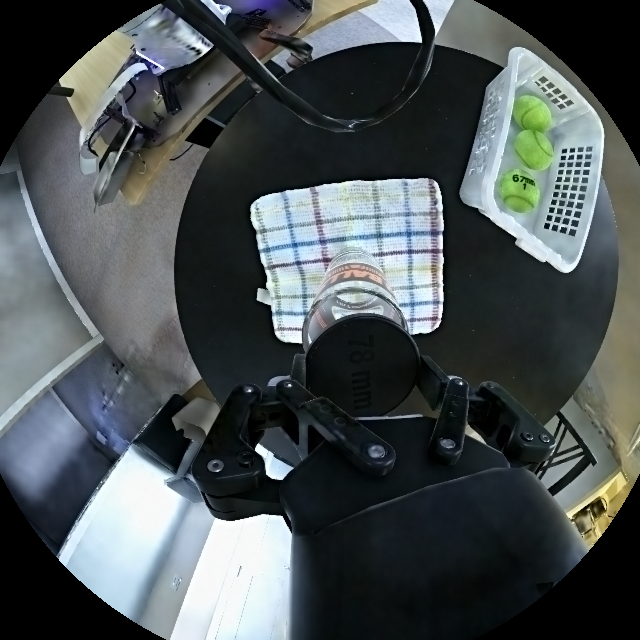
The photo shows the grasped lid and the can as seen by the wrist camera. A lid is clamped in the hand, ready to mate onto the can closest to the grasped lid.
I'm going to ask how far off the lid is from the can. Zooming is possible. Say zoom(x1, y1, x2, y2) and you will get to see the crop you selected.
zoom(240, 250, 440, 450)
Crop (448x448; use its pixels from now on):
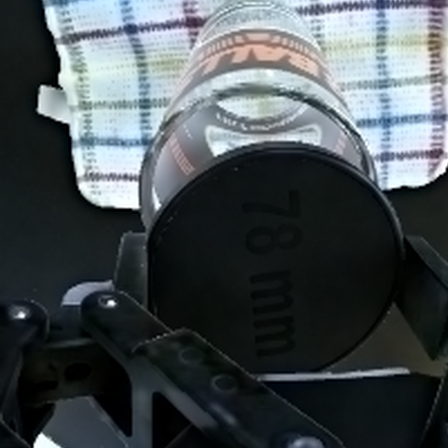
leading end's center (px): (273, 266)
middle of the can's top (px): (258, 202)
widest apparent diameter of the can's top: 243 px
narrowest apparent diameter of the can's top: 212 px
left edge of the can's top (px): (137, 205)
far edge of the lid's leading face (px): (276, 369)
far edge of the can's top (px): (261, 297)
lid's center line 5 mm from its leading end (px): (275, 274)
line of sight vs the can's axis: 29.8°
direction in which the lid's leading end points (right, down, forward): [-0.01, -0.26, 0.96]
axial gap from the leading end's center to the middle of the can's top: 10.7 mm
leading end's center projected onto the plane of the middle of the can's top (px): (272, 247)
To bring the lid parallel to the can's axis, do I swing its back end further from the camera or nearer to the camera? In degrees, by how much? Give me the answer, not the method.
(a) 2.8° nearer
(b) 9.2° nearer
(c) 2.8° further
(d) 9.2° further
d
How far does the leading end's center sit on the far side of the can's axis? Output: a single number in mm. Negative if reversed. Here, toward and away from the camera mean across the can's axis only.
16.7
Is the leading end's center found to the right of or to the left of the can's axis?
right
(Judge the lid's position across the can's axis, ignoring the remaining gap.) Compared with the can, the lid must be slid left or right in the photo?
Left
